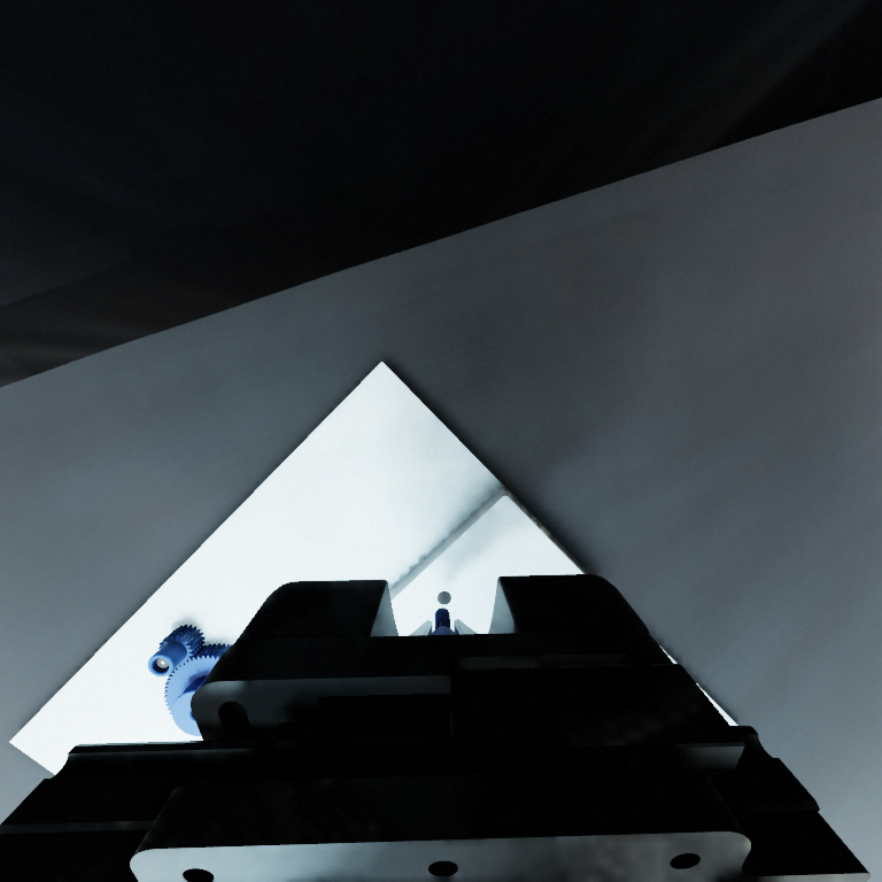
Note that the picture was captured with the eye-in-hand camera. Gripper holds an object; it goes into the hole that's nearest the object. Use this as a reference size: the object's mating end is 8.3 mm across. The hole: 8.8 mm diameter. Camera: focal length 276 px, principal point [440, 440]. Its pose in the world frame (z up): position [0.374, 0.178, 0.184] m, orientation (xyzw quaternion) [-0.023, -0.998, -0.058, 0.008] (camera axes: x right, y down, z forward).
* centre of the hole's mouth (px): [444, 598]
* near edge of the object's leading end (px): [442, 607]
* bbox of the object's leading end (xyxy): [435, 607, 449, 622]
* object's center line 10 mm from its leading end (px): [442, 625]
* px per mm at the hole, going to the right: 1.6
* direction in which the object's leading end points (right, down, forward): [-0.02, 0.04, 1.00]
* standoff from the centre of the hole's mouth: 18.8 mm
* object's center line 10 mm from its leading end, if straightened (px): [442, 628]
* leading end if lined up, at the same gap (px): [445, 620]
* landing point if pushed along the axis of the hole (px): [441, 592]

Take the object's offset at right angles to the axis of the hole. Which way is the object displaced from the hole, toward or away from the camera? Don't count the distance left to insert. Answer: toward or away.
toward

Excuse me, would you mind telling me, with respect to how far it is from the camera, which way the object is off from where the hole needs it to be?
Too near the camera

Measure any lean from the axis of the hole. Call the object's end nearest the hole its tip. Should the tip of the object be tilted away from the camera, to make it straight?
No

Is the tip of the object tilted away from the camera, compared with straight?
Yes

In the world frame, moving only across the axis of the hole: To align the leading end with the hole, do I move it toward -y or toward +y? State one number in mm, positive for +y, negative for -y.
3.7

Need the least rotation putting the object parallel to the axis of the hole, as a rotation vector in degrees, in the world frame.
[-9, 0, 0]

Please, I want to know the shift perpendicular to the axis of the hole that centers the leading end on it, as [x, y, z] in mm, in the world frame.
[-1.5, 3.7, 0.0]

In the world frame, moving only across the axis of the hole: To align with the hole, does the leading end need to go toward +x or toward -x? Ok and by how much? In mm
-x, 1.5 mm
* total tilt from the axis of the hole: 9 degrees
